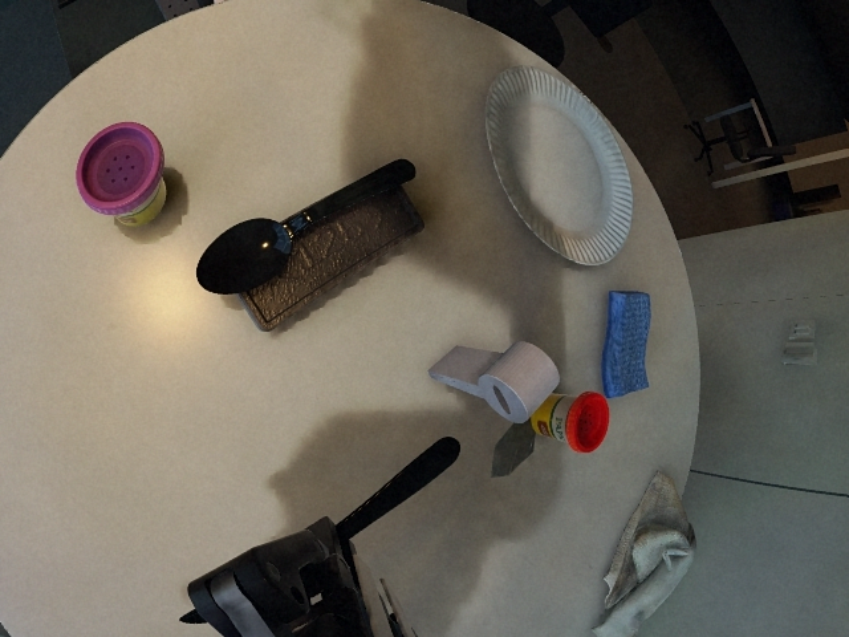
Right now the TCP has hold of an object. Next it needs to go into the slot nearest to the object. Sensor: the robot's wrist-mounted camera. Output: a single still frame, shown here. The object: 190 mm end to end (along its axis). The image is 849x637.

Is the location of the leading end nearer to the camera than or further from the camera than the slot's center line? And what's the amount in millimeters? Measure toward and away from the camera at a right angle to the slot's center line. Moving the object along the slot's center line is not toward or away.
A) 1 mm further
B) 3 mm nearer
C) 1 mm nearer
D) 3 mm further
D
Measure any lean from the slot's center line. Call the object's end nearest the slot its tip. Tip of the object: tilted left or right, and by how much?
Right by 4°
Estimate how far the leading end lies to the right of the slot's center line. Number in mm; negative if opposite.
-1
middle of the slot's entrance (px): (501, 400)
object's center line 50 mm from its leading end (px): (386, 498)
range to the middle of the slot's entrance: 22.4 cm
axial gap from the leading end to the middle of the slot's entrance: 35 mm
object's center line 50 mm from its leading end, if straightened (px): (391, 504)
